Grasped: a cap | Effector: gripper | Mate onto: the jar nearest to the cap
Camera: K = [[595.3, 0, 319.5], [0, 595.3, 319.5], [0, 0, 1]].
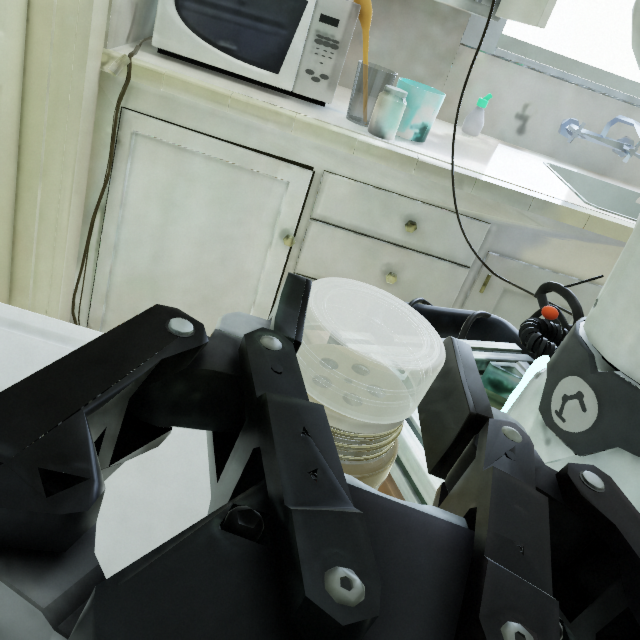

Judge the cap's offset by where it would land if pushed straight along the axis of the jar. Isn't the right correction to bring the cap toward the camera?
No

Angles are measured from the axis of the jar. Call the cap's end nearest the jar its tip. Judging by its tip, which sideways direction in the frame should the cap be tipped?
Right

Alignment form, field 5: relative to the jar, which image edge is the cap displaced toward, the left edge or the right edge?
Left edge

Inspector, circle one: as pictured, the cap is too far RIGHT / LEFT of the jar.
Left

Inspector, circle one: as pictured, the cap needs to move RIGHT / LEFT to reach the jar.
Right
